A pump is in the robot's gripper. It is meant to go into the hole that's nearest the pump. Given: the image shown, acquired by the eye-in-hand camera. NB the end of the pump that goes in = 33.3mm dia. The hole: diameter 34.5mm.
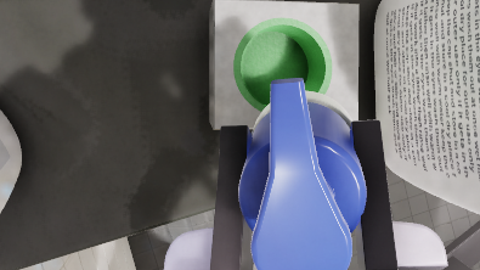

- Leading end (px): x=304, y=139
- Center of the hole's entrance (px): x=284, y=67
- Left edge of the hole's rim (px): x=240, y=67
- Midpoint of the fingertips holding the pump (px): x=301, y=132
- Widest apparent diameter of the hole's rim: 86 px
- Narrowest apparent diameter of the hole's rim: 84 px
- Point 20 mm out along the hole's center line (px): x=294, y=66
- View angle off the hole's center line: 11°
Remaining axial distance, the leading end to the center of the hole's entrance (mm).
Unclear when looking along the axis: about 36 to 56 mm. A side view would help.
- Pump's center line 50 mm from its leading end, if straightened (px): x=360, y=170
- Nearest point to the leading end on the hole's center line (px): x=308, y=65
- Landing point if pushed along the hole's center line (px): x=281, y=126
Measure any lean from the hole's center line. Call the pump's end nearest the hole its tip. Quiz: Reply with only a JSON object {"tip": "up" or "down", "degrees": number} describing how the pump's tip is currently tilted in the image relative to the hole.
{"tip": "up", "degrees": 13}
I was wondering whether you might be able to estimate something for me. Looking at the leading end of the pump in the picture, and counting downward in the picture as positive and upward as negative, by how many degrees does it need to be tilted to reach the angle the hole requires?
+13°
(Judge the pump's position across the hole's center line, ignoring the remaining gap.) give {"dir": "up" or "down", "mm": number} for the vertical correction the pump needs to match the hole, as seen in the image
{"dir": "up", "mm": 23.6}
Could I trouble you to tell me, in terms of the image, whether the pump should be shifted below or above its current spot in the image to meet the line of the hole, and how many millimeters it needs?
Above, 23.6 mm
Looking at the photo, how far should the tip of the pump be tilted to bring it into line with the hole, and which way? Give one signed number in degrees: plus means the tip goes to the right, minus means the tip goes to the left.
-14°
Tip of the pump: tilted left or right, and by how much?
Right by 14°
